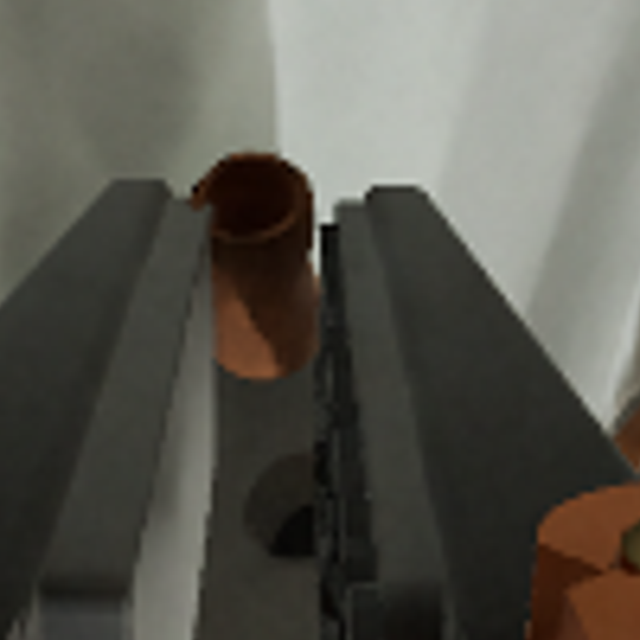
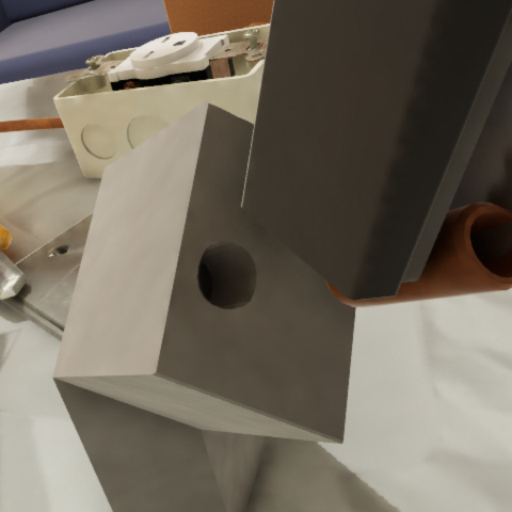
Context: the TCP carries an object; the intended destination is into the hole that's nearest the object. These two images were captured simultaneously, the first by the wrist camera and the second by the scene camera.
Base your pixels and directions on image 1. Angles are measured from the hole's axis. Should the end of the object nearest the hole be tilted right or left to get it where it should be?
right
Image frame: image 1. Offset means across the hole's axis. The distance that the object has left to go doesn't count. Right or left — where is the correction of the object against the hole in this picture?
Left
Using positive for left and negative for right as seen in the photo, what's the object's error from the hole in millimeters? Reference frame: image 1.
-2 mm
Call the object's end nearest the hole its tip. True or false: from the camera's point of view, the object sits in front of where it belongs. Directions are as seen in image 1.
False
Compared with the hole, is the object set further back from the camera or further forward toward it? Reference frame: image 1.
Further back
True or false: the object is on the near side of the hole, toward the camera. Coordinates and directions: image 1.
False
